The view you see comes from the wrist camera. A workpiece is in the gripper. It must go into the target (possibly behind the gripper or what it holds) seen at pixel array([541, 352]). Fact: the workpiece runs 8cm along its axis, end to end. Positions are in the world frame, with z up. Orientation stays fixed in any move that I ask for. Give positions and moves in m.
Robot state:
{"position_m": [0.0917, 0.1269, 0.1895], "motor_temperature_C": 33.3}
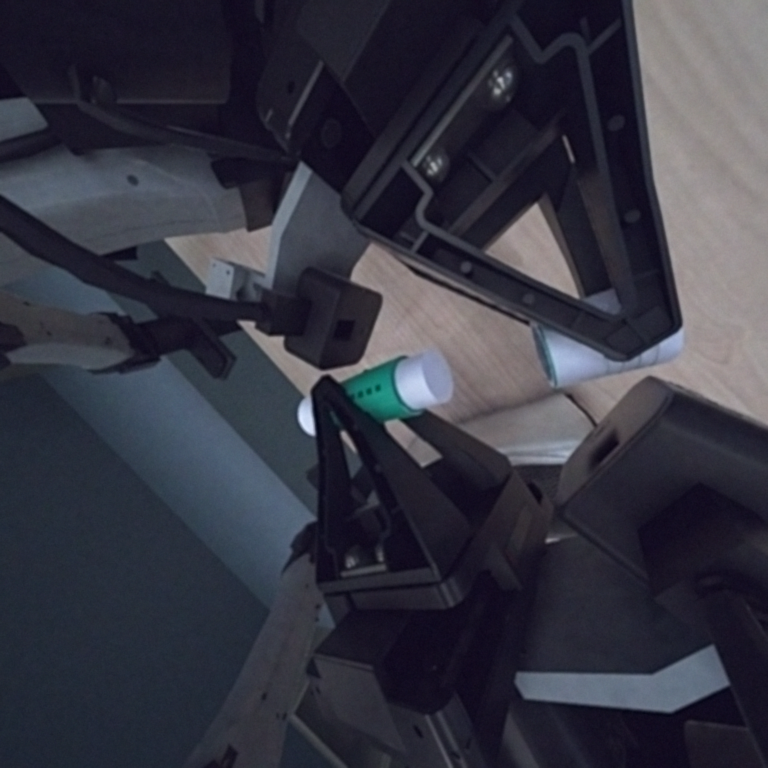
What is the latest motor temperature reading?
33.3 C
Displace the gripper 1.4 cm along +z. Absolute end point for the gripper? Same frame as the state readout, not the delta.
[0.0917, 0.1269, 0.2035]
